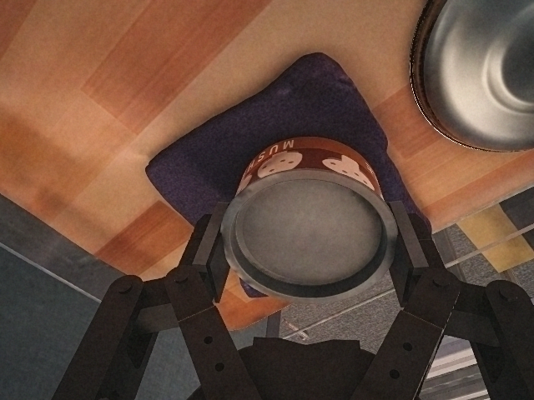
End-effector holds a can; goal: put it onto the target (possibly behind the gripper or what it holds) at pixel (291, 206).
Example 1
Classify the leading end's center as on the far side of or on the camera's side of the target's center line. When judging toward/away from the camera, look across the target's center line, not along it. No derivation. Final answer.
camera's side
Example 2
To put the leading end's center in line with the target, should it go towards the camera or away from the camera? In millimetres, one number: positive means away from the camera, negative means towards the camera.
9.4
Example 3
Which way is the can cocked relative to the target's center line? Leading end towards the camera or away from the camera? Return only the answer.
away
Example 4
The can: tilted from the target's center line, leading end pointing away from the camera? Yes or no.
yes
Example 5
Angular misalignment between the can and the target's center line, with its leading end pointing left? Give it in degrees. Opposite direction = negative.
-0.8
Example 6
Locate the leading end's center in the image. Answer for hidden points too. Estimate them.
[308, 198]
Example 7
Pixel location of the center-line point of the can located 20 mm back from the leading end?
[307, 227]
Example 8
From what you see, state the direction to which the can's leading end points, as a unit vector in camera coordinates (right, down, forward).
[0.10, -0.57, 0.81]
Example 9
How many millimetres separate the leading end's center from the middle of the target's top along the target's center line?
5.4 mm
